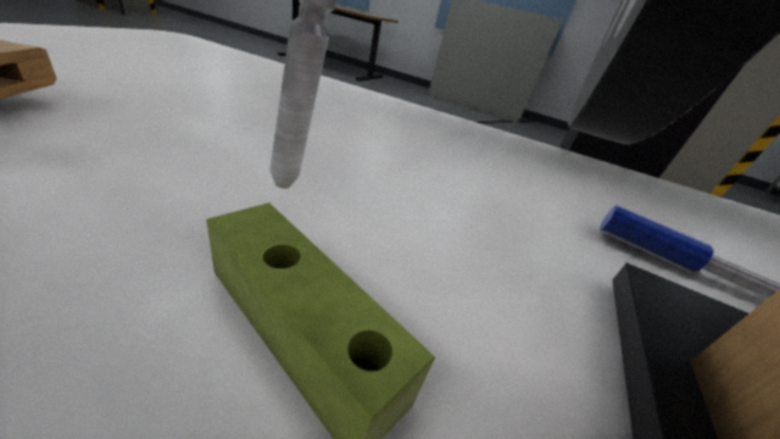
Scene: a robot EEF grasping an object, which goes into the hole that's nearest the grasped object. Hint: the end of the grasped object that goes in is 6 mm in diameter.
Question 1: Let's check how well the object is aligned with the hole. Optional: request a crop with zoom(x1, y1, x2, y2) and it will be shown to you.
zoom(90, 0, 440, 350)
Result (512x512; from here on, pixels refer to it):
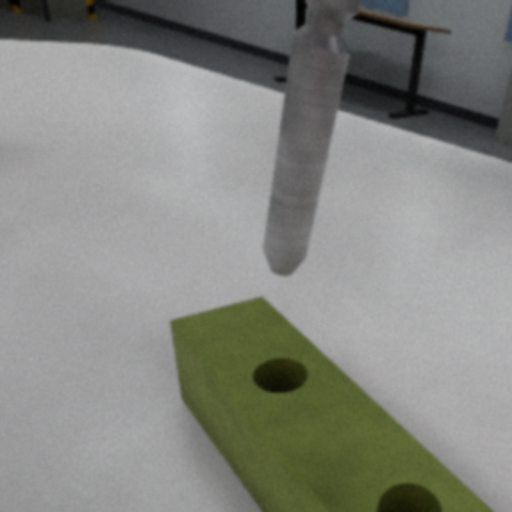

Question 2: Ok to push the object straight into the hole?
Not yet. Tilt the object's rear end 7° left and 6° to the far side, pivoting on its bottom. Then push it straight in.
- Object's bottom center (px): (281,270)
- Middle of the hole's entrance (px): (280,374)
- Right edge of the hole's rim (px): (308,374)
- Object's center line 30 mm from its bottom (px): (321,47)
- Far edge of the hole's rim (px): (281,358)
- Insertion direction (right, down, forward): [-0.19, 0.82, 0.54]
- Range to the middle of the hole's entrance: 8.3 cm
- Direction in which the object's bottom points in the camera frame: [-0.34, 0.74, 0.58]

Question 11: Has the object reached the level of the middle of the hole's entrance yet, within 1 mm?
No
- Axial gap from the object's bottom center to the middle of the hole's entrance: 20 mm
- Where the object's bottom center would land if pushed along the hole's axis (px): (280,375)
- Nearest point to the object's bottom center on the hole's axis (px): (281,269)
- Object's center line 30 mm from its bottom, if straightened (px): (283,32)
